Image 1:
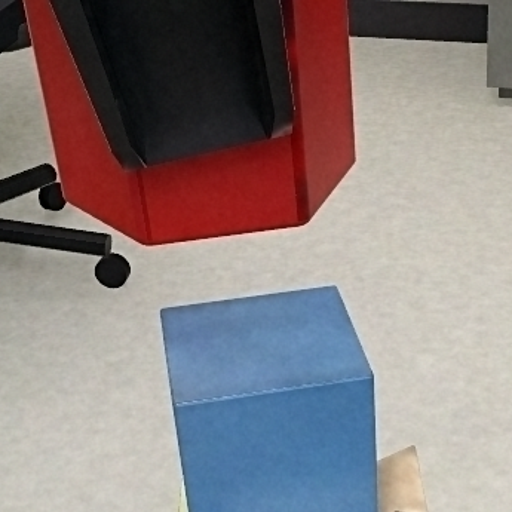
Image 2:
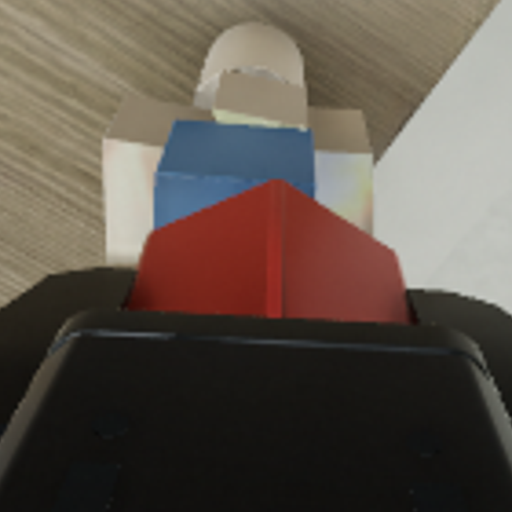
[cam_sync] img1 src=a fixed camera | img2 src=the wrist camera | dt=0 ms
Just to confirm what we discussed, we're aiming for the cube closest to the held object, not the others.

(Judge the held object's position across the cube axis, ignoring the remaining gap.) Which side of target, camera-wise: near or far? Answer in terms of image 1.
Far.
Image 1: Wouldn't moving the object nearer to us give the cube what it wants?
Yes
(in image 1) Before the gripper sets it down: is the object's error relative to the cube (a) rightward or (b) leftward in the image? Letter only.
b
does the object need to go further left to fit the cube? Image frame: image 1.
no
